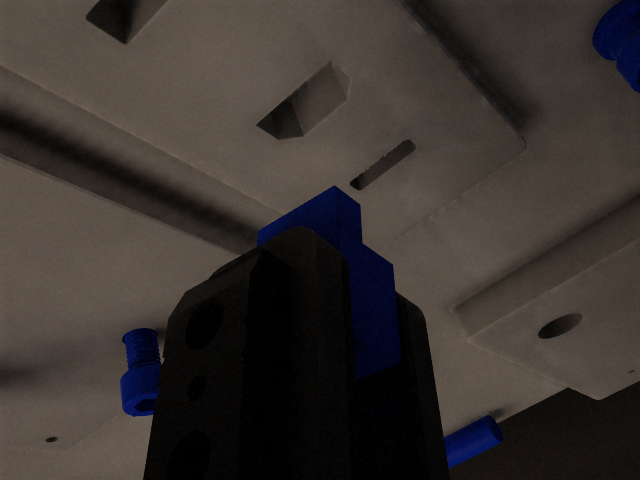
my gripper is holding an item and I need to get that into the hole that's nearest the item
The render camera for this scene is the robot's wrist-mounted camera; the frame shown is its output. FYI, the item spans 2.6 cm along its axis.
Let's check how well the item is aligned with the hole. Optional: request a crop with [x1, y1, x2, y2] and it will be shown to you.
[90, 30, 450, 390]
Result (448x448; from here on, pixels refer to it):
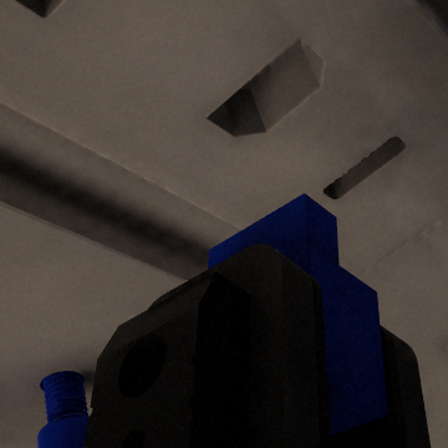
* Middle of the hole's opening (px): (272, 96)
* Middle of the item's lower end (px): (276, 238)
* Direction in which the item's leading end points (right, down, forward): [0.00, -0.80, 0.60]
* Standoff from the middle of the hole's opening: 2.82 cm
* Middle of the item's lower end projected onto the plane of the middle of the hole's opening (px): (226, 93)

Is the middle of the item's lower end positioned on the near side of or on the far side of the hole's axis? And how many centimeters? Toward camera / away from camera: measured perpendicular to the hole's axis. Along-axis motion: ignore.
Near side, 0.37 cm

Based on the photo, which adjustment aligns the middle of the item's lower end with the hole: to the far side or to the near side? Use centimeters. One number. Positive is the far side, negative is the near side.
0.37

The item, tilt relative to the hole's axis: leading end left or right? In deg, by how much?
Right, 15°

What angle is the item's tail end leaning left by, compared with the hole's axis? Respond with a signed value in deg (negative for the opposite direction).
15

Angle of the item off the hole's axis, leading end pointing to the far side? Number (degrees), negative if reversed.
4

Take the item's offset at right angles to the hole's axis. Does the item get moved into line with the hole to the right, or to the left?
right

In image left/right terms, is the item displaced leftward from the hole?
Yes
